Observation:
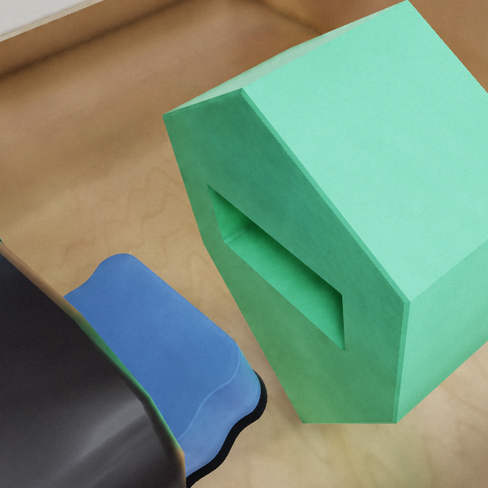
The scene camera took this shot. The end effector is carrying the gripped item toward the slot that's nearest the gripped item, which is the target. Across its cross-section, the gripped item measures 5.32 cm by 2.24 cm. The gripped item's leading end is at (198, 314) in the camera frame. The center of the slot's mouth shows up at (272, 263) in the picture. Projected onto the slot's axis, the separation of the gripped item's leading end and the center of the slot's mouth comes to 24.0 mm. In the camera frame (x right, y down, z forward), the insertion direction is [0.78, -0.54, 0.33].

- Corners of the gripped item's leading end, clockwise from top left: (128, 248), (243, 344), (271, 384), (165, 292)
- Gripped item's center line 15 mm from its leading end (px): (154, 358)
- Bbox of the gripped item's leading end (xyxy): [128, 248, 271, 384]
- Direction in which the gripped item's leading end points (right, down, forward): [0.68, -0.69, 0.25]
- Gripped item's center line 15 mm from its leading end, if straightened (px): (147, 349)
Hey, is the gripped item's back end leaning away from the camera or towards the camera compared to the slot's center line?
Away
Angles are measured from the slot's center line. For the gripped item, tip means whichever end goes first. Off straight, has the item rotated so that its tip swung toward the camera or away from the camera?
Toward the camera
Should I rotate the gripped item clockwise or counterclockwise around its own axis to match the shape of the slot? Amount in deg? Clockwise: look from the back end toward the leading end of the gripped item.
Clockwise, 1°
